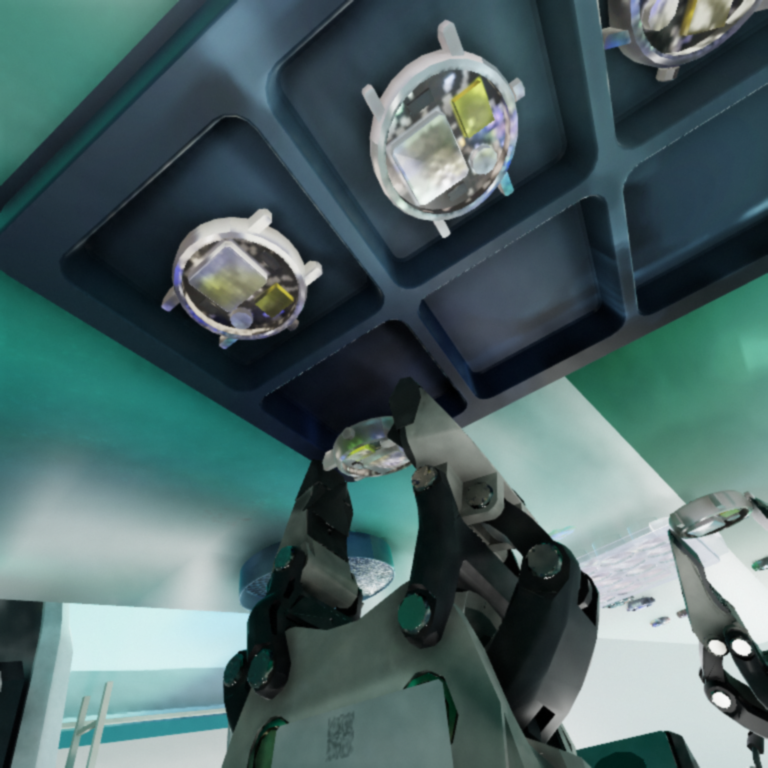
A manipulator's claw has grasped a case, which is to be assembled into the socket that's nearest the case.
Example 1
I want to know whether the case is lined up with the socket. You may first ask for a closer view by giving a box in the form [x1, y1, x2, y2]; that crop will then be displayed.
[170, 250, 540, 620]
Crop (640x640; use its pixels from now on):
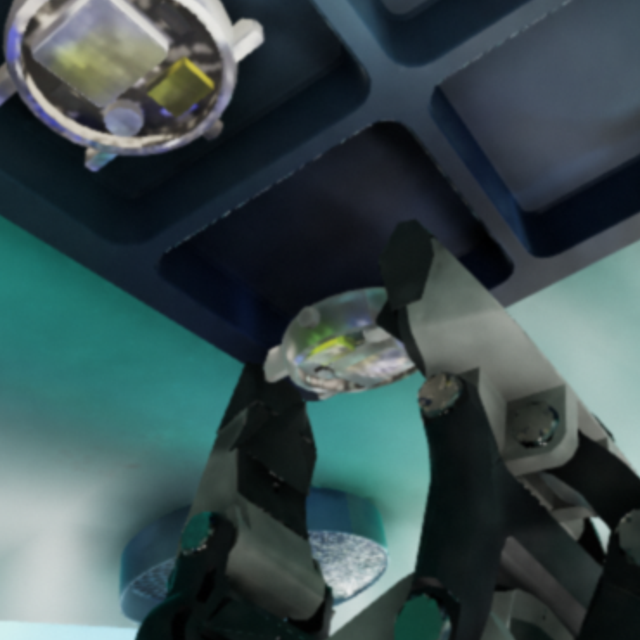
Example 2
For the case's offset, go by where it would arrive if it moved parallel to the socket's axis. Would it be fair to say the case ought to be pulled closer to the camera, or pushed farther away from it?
pulled
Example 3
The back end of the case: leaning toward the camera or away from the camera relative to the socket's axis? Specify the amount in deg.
Away, 9°
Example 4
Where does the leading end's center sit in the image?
[358, 324]
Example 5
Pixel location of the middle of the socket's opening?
[348, 270]
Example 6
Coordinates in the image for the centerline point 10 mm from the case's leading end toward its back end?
[366, 362]
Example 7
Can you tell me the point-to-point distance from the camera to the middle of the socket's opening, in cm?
15.9 cm
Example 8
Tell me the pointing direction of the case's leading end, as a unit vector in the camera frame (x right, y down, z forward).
[-0.20, -0.80, 0.56]
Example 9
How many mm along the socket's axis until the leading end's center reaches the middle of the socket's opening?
4 mm
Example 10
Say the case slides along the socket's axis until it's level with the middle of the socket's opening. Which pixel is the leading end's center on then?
[355, 309]
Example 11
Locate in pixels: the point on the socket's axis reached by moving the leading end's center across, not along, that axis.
[351, 284]
